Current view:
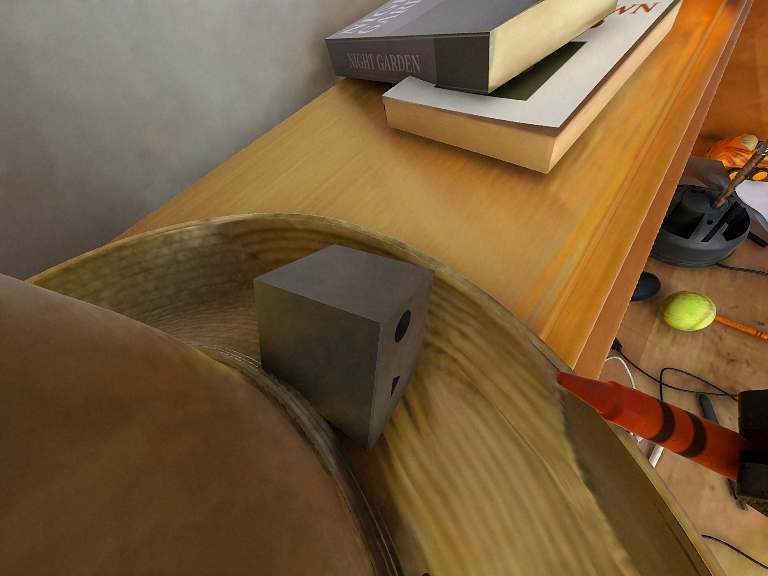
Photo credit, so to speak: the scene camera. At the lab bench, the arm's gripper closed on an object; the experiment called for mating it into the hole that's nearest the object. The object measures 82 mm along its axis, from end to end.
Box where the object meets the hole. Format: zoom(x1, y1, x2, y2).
zoom(308, 116, 768, 576)
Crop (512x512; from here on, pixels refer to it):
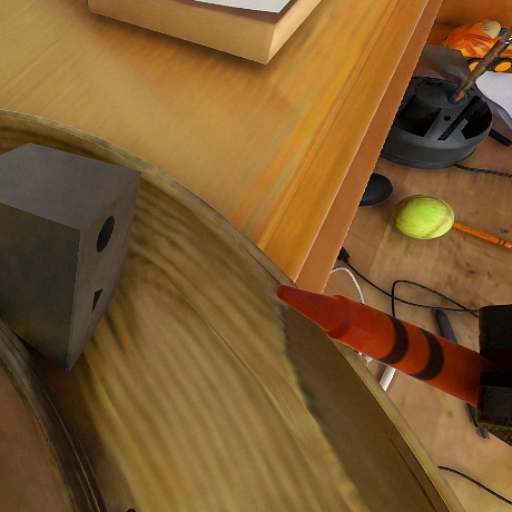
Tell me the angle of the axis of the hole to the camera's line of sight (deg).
74 degrees
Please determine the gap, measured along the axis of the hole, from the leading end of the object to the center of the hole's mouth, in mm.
34.8 mm
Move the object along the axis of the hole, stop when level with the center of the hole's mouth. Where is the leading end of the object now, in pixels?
[105, 231]
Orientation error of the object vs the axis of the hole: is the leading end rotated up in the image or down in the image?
Up
